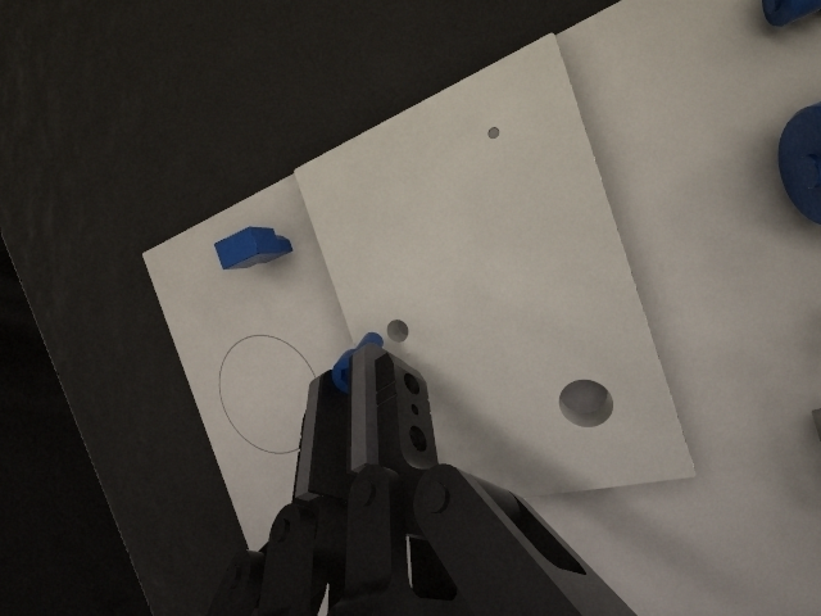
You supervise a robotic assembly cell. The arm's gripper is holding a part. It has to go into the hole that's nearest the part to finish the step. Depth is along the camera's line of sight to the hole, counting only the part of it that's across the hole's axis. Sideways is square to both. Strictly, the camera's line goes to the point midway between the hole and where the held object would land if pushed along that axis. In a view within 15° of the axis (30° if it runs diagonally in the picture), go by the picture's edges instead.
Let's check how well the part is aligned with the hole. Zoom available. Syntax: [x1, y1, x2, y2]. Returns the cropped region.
[320, 250, 450, 380]
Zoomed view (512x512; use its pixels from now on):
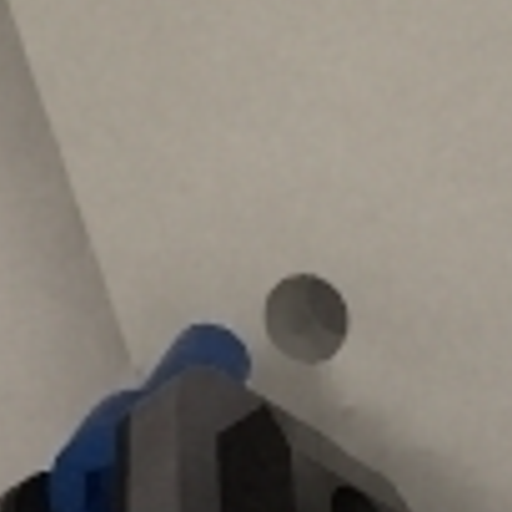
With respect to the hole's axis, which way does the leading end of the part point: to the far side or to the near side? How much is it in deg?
Can't tell exactly from this view: somewhere between 14.0° to the near side and 23.0° to the far side. A closer look or another angle would help.
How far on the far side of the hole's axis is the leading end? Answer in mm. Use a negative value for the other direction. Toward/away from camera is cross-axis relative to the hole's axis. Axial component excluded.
4.8
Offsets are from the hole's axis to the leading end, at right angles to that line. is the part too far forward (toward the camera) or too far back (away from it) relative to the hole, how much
too far back, 4.8 mm
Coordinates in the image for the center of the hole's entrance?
[305, 319]
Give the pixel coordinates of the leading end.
[211, 359]
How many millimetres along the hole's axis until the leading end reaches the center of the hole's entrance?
12.3 mm
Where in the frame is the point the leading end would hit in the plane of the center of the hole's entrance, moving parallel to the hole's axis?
[262, 332]
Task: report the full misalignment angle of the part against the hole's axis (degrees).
14.0°
